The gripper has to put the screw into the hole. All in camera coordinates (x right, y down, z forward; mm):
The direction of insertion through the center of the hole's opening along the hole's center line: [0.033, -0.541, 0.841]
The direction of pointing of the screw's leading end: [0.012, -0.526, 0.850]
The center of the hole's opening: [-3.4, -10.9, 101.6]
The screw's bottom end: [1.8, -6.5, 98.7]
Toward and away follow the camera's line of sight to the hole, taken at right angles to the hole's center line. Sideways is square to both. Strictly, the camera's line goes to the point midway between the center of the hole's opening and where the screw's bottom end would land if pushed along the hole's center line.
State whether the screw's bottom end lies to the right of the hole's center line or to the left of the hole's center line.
right
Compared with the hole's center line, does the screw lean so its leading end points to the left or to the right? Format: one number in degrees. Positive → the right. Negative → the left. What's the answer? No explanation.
-1
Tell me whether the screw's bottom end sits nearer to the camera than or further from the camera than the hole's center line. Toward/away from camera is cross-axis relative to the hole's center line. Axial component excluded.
further
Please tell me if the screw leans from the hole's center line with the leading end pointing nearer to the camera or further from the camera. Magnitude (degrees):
1° further
